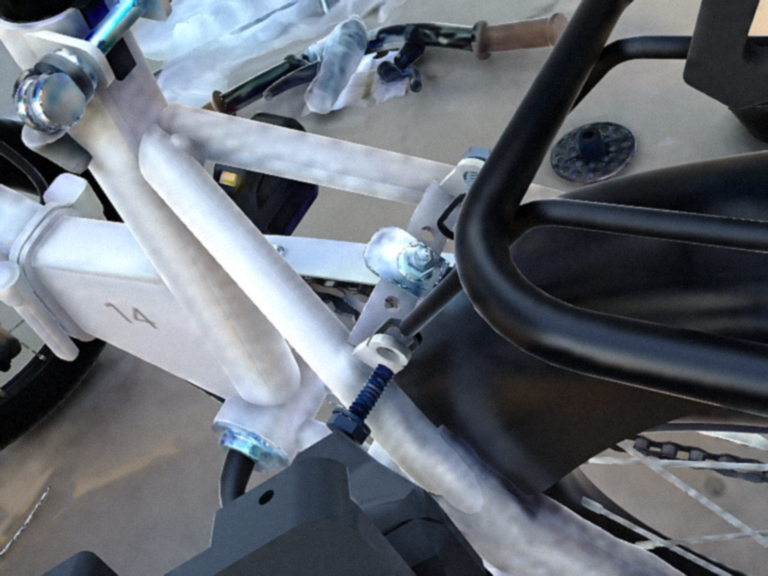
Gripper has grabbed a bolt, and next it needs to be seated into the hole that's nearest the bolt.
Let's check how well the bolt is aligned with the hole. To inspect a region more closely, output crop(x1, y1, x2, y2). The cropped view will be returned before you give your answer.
crop(330, 320, 480, 470)
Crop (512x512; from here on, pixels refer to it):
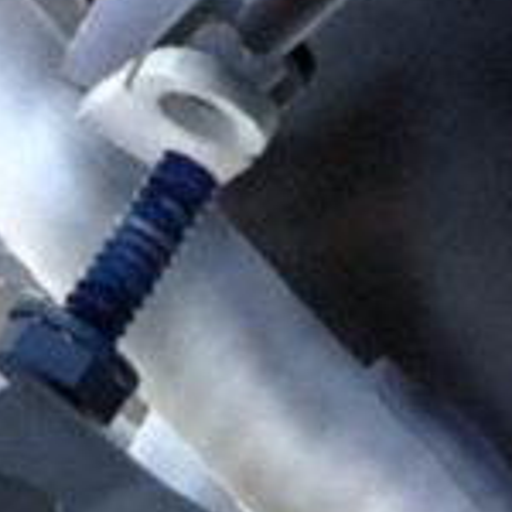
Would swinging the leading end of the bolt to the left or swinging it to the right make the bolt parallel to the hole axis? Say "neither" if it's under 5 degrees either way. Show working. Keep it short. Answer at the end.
Leading end at (191, 170)
20 mm back along its center line: (57, 374)
If it were straight, that would be at (85, 383)
The difference has a component of 29.7 px to the left
At about 12.85 px/mm, that's 29.7 / 12.85 = 2.3 mm
Its back end leans asin(2.3 / 20) = 7° that way, so its leading end points to the right
Answer: left
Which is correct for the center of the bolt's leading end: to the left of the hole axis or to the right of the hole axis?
right
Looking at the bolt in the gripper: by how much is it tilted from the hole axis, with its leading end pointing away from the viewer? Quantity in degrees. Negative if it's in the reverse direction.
-5
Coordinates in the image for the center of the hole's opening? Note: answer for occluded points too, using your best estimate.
(197, 117)
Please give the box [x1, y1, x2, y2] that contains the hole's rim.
[157, 91, 238, 142]
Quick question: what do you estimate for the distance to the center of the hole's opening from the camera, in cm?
21.7 cm
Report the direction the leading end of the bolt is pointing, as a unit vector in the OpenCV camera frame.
[0.53, -0.75, 0.40]
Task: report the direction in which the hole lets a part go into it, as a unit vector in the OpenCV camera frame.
[0.41, -0.78, 0.48]
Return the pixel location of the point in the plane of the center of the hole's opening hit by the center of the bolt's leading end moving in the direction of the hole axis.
(210, 133)
